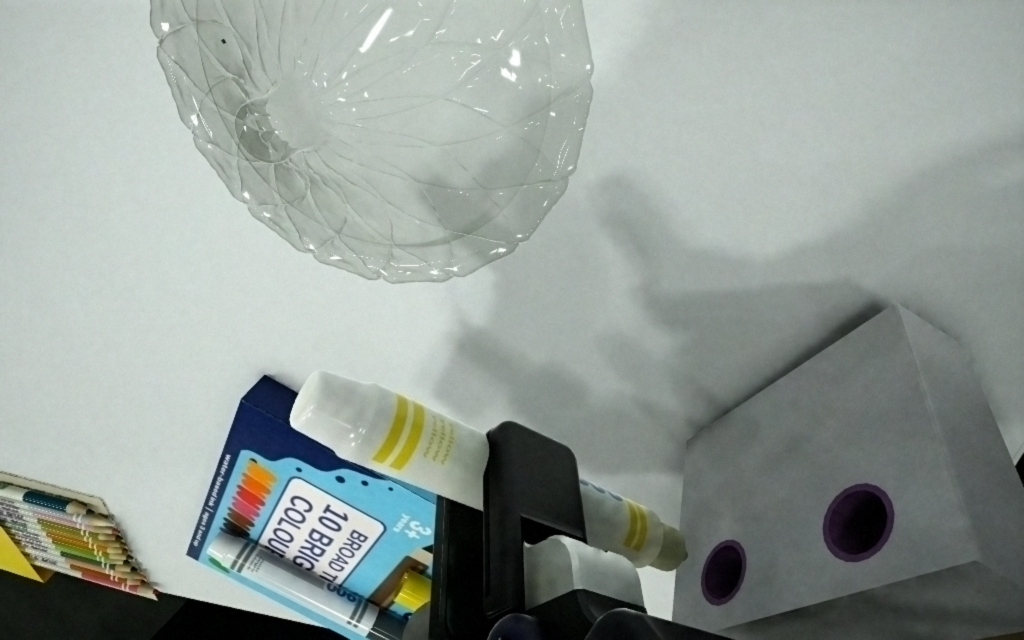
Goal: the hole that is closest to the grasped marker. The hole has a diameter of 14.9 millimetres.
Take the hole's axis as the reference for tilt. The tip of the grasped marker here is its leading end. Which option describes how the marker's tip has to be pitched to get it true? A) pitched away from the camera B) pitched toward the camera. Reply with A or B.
B
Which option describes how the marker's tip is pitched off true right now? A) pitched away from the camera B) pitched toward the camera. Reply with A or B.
A
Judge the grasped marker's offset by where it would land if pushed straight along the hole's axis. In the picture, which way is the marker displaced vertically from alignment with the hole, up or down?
Down
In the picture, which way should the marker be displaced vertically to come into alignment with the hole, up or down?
Up
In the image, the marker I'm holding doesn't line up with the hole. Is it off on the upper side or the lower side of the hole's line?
lower
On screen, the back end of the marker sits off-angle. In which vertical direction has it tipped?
Down
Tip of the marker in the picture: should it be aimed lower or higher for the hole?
lower
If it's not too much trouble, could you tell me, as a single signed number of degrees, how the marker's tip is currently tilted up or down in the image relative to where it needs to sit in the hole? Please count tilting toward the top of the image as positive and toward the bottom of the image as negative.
+4°
